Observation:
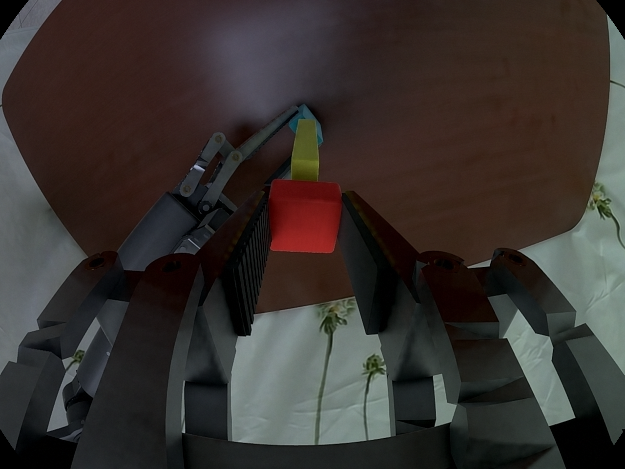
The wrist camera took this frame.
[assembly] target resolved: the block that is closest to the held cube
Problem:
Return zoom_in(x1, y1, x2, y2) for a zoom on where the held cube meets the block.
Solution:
zoom_in(250, 130, 360, 240)
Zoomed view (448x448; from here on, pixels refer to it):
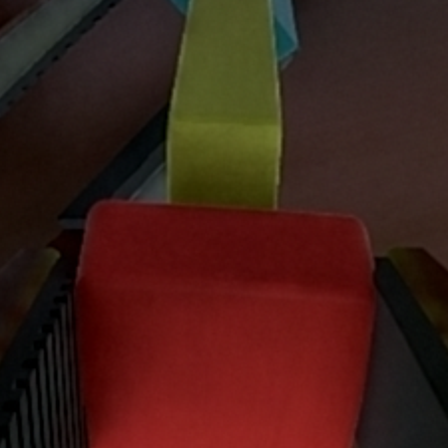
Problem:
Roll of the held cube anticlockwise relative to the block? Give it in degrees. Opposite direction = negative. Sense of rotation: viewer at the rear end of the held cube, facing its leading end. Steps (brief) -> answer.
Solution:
Across its leading end, its midline runs from [88, 307] to [347, 321]
Matched to the block, that would run from [88, 311] to [348, 317]
So it's rolled about 2° clockwise
=> -2
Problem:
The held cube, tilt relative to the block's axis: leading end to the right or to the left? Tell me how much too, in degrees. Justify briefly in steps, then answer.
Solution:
Leading end at [218, 314]
10 mm back along its center line: [219, 370]
If it were straight, that would be at [217, 364]
The difference has a component of 1.7 px to the right
At about 9.44 px/mm, that's 1.7 / 9.44 = 0.2 mm
Its rear end leans asin(0.2 / 10) = 1° that way, so its leading end points to the left
=> Left, 1 deg
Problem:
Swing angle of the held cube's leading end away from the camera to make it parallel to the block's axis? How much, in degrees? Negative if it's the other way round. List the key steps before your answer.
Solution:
If it were straight, the held cube would be seen about 32° from end-on
It's seen about 37° from end-on
Its rear end leans 37 - 32 = 5° further from the camera, so its leading end points nearer to the camera
=> 5
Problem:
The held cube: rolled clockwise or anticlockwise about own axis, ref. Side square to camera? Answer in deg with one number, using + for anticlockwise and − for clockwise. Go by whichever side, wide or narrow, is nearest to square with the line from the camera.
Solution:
-5
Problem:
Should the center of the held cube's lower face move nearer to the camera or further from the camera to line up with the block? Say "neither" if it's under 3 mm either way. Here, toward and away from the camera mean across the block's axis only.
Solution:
Nearer
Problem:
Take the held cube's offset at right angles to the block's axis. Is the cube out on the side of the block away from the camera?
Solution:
Yes
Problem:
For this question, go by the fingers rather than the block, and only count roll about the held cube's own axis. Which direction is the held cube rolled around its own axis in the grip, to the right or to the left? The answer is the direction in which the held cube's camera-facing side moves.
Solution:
Right
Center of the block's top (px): [220, 229]
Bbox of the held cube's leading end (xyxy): [88, 194, 368, 416]
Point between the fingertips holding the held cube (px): [223, 347]
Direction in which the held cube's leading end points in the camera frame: [-0.03, -0.69, 0.73]
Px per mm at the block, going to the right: 8.2
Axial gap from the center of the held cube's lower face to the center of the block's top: 12.6 mm
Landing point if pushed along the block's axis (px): [219, 259]
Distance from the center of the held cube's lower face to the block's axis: 4.3 mm
